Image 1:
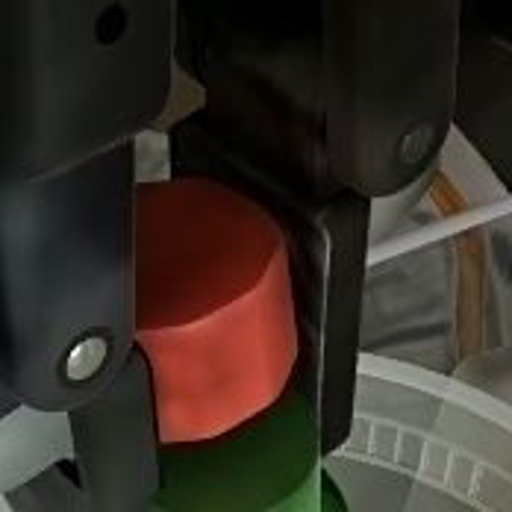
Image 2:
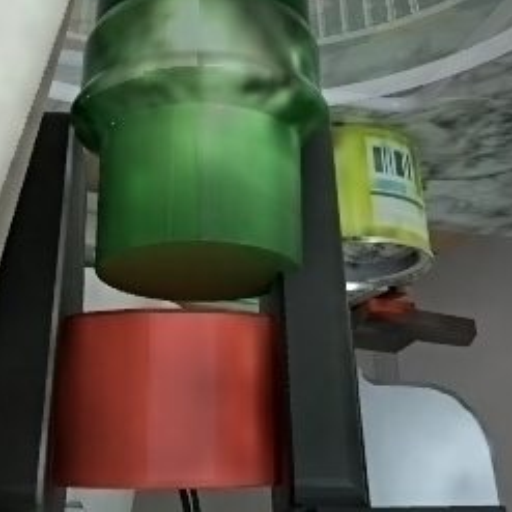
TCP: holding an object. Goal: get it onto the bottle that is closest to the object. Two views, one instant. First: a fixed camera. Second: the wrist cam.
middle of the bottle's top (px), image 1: (216, 438)
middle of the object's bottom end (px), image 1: (178, 363)
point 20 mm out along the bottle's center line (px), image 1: (210, 291)
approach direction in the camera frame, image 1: [0.07, 0.61, 0.79]
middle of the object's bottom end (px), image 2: (171, 321)
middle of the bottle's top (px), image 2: (198, 274)
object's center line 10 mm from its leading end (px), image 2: (169, 431)
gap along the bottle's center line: 2.2 mm
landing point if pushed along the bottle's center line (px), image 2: (171, 298)
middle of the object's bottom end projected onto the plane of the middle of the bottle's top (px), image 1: (179, 377)
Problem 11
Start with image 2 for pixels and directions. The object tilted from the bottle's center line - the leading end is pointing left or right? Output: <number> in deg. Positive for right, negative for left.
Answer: 0
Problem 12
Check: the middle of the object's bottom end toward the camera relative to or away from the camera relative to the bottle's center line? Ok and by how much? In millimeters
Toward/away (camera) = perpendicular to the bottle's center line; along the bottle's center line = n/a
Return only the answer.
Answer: 8.5 mm away
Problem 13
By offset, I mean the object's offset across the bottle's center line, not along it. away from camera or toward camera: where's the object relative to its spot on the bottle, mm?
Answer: away from camera, 8.5 mm
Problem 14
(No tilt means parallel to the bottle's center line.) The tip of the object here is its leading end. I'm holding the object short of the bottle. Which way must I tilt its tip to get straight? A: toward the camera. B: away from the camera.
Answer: B
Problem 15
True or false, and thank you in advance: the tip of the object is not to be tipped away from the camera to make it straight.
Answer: False
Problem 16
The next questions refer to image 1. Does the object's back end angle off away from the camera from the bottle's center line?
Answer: yes
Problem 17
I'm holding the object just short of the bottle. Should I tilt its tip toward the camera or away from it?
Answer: Away from the camera.
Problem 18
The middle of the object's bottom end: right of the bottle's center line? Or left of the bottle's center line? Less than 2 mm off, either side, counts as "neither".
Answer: left
